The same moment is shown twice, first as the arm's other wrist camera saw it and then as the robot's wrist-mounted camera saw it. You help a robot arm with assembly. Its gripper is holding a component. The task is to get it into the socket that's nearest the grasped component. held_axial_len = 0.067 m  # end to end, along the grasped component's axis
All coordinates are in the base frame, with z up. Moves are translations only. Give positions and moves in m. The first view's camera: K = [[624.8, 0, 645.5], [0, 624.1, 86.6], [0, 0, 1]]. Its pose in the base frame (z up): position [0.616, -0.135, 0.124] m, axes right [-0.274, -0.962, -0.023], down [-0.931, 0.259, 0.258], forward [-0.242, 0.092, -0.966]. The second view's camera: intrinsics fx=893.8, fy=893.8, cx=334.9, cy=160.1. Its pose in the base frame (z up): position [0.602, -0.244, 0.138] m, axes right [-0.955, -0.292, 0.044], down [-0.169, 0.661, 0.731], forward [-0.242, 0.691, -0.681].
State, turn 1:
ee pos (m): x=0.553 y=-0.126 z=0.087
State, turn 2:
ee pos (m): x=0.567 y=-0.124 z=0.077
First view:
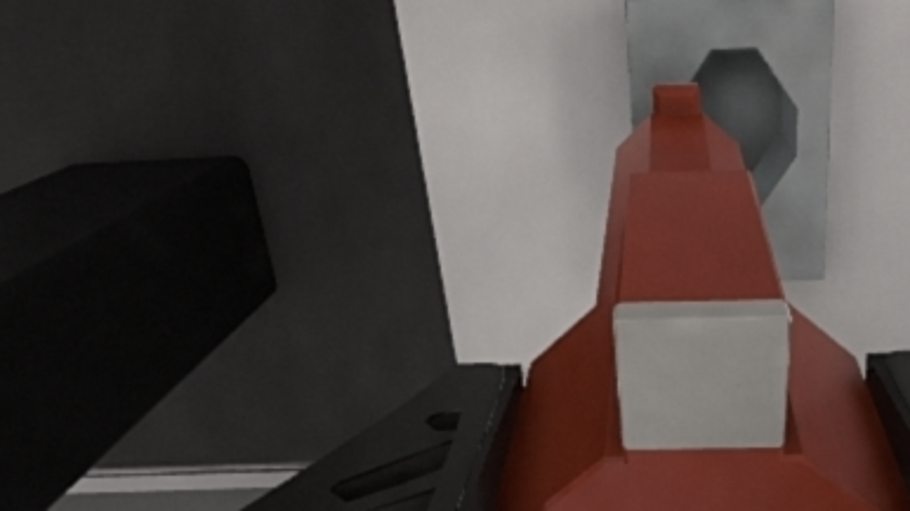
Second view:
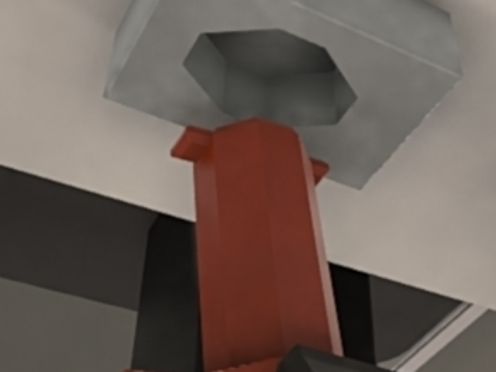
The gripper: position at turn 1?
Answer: x=0.553 y=-0.126 z=0.087
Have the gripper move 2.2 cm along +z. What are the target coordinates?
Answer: x=0.567 y=-0.124 z=0.099
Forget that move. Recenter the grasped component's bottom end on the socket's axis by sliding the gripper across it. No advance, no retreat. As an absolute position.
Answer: x=0.566 y=-0.135 z=0.077
